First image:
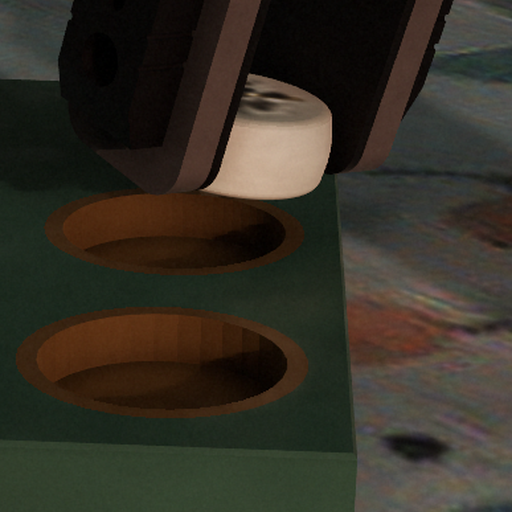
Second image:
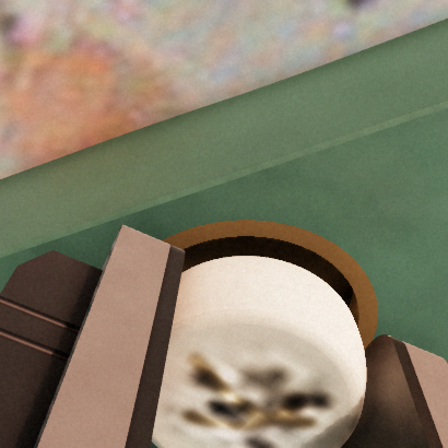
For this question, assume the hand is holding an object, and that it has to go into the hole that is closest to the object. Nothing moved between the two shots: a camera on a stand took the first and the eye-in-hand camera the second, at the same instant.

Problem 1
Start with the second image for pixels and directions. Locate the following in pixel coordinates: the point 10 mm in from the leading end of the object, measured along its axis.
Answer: (244,405)
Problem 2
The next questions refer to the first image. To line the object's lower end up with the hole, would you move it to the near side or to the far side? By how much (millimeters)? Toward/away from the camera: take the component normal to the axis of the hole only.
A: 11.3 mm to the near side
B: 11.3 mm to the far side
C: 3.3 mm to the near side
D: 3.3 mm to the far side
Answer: D
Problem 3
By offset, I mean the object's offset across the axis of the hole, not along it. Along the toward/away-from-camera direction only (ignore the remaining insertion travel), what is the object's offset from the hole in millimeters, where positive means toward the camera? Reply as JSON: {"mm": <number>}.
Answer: {"mm": 3.3}
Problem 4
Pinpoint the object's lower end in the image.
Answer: (226,170)
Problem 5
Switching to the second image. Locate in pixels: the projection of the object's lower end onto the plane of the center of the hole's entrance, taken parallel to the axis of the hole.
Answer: (249,282)
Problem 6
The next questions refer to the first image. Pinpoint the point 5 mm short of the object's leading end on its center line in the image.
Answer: (233,133)
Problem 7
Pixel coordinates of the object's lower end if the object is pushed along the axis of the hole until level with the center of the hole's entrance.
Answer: (223,239)
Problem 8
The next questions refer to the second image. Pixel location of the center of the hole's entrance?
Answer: (245,323)
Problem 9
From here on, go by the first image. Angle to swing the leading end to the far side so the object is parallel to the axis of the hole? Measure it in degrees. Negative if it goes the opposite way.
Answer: 1
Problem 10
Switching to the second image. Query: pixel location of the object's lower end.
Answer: (250,339)
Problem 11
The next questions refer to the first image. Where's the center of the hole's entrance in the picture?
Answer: (174,229)
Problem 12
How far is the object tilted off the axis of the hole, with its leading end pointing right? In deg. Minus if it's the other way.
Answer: -8
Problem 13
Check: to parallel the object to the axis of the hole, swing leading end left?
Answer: no
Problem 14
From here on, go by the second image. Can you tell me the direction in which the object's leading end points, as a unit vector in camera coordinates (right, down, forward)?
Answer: [0.04, -0.52, 0.85]
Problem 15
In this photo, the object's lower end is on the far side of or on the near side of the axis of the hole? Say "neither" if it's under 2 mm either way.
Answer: near side
